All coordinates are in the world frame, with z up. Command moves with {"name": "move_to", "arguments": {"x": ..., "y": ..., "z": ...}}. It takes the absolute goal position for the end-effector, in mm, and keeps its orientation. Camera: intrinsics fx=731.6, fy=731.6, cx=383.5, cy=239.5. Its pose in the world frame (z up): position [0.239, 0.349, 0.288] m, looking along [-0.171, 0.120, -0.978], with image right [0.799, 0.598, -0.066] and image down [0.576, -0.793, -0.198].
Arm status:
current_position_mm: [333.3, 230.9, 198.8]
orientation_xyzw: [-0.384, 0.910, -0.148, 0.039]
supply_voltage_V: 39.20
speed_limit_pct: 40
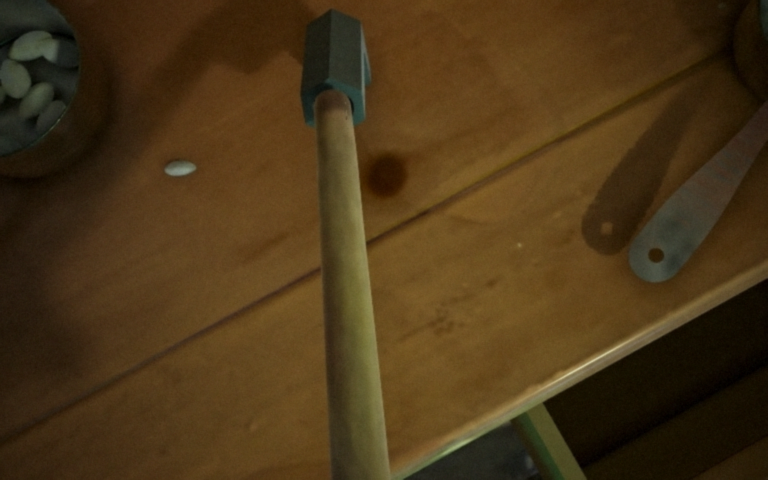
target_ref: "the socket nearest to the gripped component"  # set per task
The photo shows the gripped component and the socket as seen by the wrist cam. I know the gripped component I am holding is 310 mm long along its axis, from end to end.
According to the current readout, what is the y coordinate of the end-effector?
230.9 mm
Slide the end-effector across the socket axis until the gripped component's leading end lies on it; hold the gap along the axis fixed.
{"name": "move_to", "arguments": {"x": 335.3, "y": 227.7, "z": 193.4}}
